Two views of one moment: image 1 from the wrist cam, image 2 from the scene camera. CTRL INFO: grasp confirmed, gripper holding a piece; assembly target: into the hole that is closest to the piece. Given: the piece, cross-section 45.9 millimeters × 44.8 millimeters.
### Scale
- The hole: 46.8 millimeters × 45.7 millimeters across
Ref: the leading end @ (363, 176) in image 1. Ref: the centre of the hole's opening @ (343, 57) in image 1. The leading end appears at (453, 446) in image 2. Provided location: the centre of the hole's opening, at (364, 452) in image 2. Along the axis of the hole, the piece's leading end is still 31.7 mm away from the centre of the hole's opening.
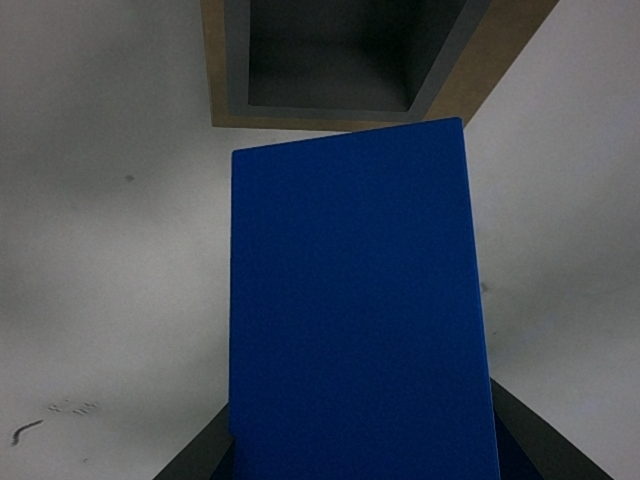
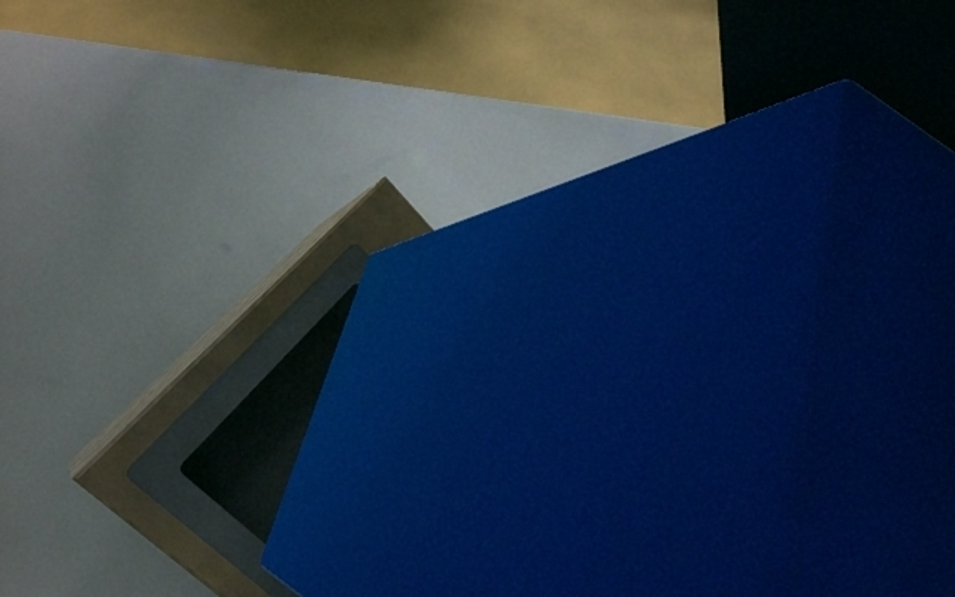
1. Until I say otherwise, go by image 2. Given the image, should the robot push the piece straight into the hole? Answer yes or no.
No. Tilt the piece's rear end 3 degrees nearer to the camera, pivoting on its leading end. Roll it 23 degrees clockwise, as seen from its rear end. Shift the piece 2.4 mm toward the bottom of the picture and 1.5 mm nearer to the camera. Then guide it straight in.
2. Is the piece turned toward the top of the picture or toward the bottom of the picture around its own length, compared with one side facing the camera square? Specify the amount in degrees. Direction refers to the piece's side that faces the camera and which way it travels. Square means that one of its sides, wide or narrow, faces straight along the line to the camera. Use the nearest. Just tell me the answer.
Up, 9 degrees
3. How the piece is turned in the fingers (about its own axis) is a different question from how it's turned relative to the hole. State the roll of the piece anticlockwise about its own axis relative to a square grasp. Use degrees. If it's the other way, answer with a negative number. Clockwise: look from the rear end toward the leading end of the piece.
+10
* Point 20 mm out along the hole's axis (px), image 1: (348, 130)
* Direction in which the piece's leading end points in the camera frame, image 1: [-0.03, -0.96, 0.26]
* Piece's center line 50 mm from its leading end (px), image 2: (738, 488)
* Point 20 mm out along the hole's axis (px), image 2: (409, 458)
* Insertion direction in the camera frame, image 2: [-0.51, 0.14, 0.85]
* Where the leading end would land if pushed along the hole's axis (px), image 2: (373, 440)
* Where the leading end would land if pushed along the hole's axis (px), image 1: (355, 57)
